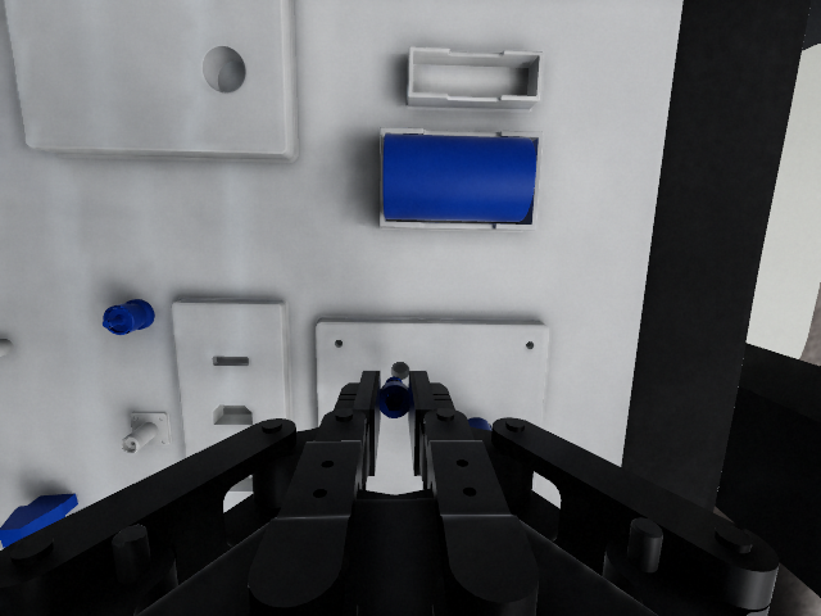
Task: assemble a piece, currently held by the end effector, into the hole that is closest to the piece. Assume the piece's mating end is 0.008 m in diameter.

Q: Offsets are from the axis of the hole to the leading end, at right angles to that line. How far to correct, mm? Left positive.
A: -3 mm
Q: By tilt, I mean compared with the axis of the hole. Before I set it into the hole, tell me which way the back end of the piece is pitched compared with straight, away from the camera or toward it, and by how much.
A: Toward the camera by 10°
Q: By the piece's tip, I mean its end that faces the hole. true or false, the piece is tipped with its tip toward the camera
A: false
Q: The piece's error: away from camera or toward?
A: Away from the camera.
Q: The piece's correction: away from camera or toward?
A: Toward the camera.
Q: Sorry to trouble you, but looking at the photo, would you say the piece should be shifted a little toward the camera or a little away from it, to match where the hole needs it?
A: toward
